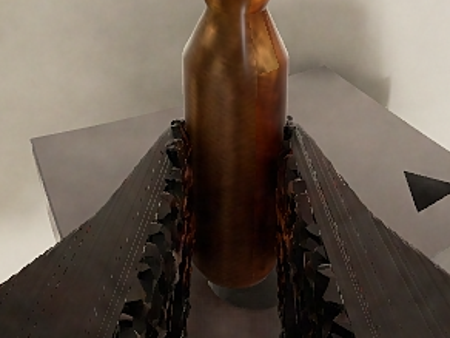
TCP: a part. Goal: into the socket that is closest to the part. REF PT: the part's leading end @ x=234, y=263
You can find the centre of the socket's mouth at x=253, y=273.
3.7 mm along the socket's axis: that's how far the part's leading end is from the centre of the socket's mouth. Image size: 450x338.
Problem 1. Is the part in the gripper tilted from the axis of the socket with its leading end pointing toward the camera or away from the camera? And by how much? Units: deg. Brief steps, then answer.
If it were straight, the part would be seen about 40° from end-on
It's seen about 46° from end-on
Its back end leans 46 - 40 = 6° away from the camera, so its leading end points toward the camera
Answer: Toward, 6°
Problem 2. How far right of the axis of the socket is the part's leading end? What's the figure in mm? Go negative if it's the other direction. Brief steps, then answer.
Leading end at x=234, y=263, socket at x=253, y=273
Gap along the axis ≈ 3.7 mm
Pushed straight in, it lands at x=234, y=274
Its miss has a component of 19.3 px left
Scale that way ≈ 5.08 px/mm
Offset = 19.3 / 5.08 = 3.8 mm
Answer: -3.8
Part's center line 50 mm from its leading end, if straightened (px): x=235, y=41
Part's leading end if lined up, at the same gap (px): x=254, y=262
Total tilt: 6°
